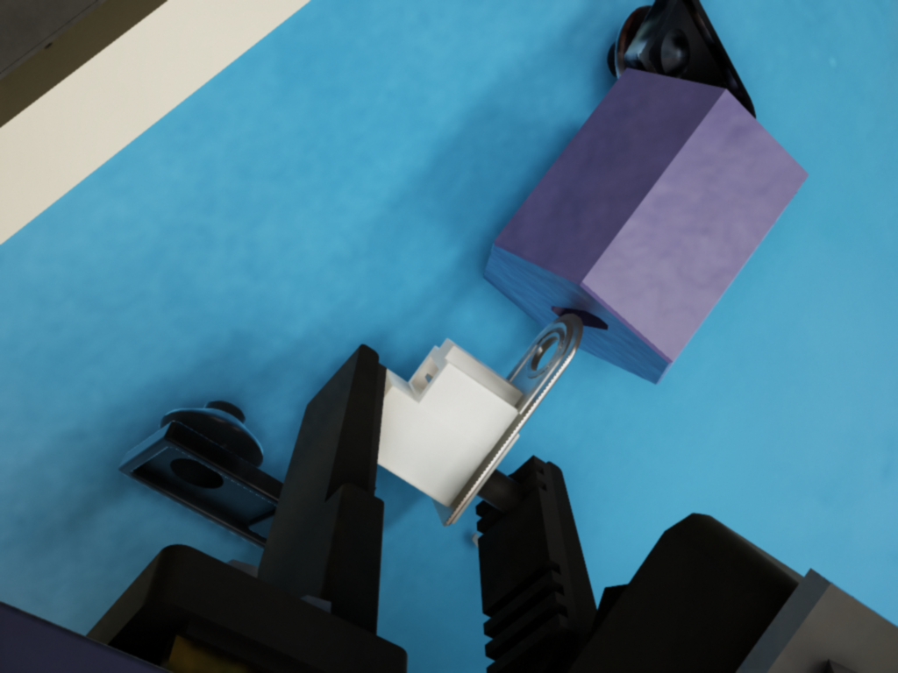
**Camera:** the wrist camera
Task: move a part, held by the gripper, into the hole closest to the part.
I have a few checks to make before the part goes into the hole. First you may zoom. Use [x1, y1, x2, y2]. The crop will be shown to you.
[390, 220, 730, 560]
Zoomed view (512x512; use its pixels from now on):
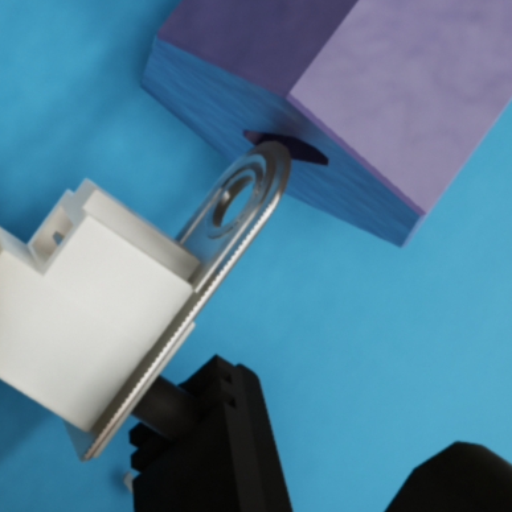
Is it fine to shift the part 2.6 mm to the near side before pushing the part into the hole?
No. That move goes the wrong way. Tilt the part's rear end 9 degrees to the near side, pivoting on its leading end. Move the part 2.6 mm to the far side. Then guide it straight in.
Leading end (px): (281, 144)
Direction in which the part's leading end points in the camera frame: [0.59, -0.81, -0.07]
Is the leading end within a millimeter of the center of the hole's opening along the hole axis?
Yes
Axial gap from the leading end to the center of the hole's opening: 0.4 mm
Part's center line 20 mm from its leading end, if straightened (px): (175, 286)
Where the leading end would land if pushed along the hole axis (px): (283, 141)
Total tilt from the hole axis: 9 degrees
